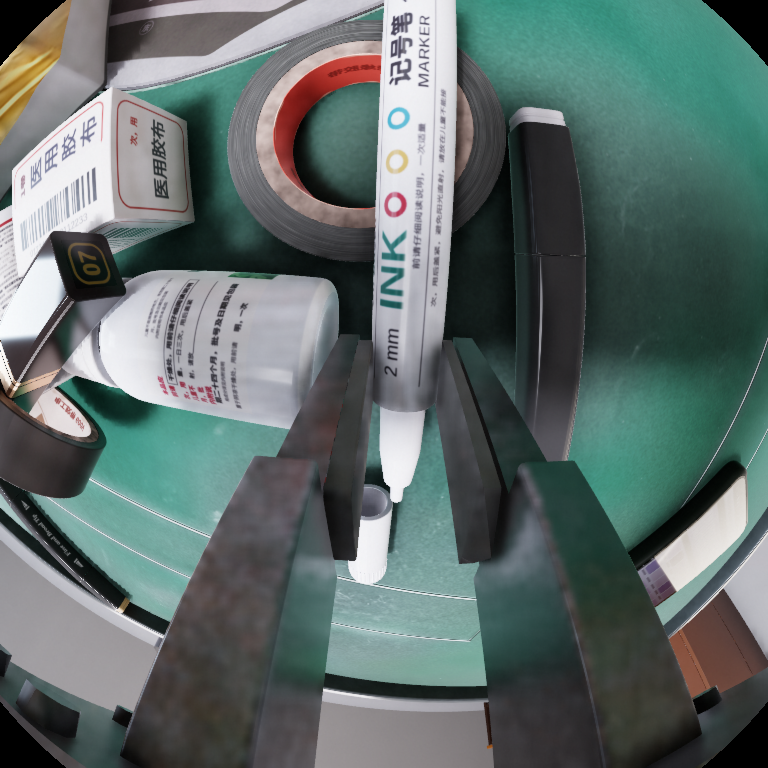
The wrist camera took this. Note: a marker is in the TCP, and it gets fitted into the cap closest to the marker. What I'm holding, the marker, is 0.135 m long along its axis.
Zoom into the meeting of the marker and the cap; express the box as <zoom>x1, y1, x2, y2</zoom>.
<zoom>340, 420, 500, 580</zoom>
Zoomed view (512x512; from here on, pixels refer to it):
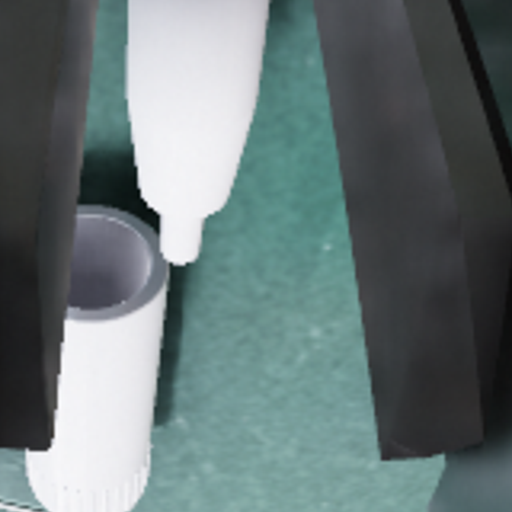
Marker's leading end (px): (179, 259)
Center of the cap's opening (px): (89, 261)
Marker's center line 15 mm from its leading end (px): (189, 123)
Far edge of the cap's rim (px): (93, 216)
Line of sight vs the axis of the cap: 40°
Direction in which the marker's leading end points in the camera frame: [-0.03, 0.91, 0.42]
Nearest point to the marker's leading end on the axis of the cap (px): (90, 217)
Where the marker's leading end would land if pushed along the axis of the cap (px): (175, 302)
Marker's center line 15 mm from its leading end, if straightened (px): (191, 135)
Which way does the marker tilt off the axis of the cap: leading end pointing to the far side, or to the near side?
Near side
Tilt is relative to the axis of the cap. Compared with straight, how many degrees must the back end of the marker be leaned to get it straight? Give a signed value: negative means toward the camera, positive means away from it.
-6°
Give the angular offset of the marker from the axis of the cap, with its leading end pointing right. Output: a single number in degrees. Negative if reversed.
0
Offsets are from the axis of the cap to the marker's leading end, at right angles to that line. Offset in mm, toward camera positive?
4.4 mm
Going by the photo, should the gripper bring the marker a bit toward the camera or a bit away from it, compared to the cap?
A bit away from the camera, 4.4 mm.
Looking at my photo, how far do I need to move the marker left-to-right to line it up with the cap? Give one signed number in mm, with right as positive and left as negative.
-8.0 mm
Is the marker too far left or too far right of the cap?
right
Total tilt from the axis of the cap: 6°
